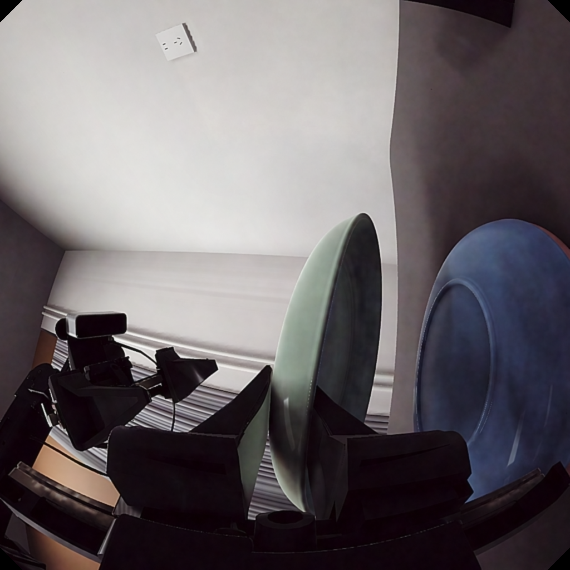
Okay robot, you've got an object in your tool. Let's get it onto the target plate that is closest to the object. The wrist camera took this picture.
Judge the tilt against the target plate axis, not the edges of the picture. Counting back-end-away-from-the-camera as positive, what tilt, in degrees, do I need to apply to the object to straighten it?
-14 degrees
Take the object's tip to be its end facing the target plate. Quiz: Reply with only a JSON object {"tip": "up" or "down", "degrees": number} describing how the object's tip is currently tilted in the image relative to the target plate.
{"tip": "down", "degrees": 3}
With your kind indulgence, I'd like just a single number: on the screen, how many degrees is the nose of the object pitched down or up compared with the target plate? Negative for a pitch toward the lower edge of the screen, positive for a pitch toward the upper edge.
-3°
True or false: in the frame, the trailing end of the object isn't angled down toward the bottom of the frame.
True
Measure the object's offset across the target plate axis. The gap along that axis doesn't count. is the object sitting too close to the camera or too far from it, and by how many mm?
too far from the camera, 12 mm
